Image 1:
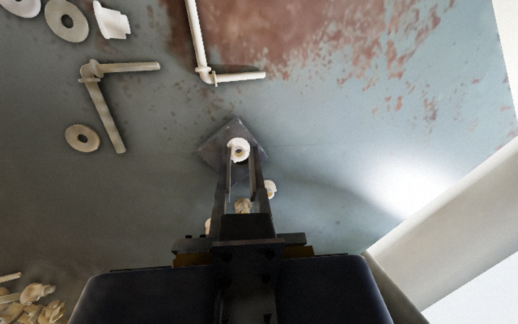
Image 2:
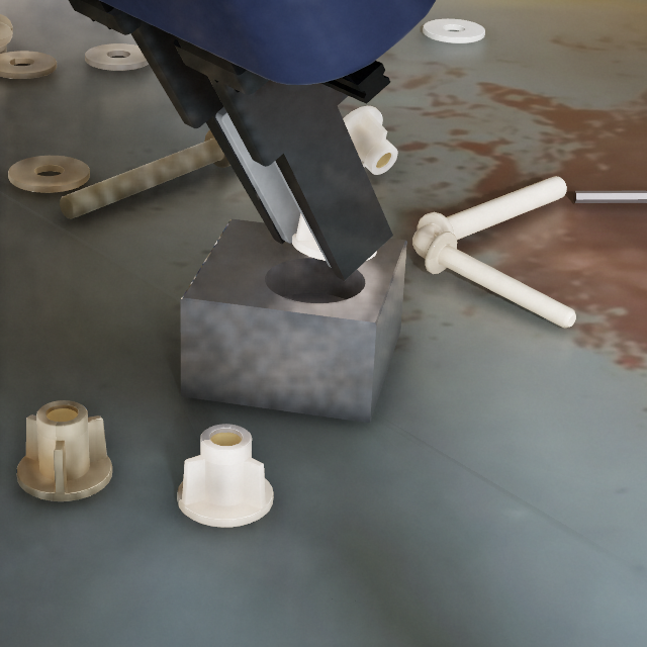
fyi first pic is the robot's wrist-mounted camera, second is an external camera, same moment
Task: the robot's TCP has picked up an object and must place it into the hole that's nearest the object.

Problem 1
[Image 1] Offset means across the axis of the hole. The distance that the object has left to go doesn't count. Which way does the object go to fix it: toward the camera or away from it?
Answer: Away from the camera, 10.7 mm.
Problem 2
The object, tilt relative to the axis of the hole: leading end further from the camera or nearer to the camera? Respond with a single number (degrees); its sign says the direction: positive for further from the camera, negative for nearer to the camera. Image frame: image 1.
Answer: 7
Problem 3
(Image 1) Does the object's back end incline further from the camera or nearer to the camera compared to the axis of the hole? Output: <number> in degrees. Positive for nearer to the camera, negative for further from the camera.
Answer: 7
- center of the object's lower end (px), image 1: x=238, y=149
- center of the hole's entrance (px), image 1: x=242, y=157
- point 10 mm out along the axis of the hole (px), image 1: x=243, y=160
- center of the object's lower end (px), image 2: x=334, y=247
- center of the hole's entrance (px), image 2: x=315, y=280
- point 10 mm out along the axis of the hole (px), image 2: x=316, y=247
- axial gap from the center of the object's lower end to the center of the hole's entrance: 5.4 mm
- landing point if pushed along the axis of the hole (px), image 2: x=333, y=264
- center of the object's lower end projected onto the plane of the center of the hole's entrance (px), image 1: x=238, y=147
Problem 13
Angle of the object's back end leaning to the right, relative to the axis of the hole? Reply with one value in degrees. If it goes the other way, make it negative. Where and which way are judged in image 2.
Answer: 5
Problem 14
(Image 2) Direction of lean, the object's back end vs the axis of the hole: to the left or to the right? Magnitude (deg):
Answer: 5° right
